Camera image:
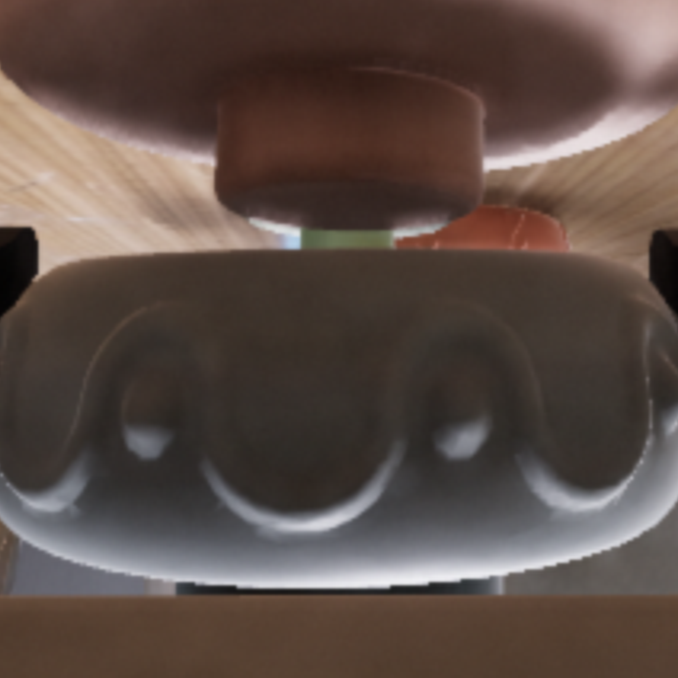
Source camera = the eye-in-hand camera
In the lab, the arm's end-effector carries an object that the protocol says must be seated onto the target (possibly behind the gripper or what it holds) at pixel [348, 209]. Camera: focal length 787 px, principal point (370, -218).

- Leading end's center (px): (343, 262)
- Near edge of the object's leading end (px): (343, 244)
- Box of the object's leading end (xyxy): [40, 244, 638, 271]
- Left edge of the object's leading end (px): (53, 264)
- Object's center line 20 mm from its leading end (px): (340, 545)
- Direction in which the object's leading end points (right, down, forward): [-0.01, -0.83, 0.55]
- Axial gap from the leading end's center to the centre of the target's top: 4 mm
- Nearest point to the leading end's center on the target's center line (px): (347, 254)
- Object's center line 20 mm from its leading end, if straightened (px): (334, 550)
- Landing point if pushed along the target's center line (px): (344, 219)
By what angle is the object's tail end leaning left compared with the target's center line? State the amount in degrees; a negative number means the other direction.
-1
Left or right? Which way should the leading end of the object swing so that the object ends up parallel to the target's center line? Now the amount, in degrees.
Right, 1°
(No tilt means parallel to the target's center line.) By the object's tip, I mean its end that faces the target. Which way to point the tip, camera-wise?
Away from the camera.
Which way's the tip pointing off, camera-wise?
Toward the camera.
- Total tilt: 6°
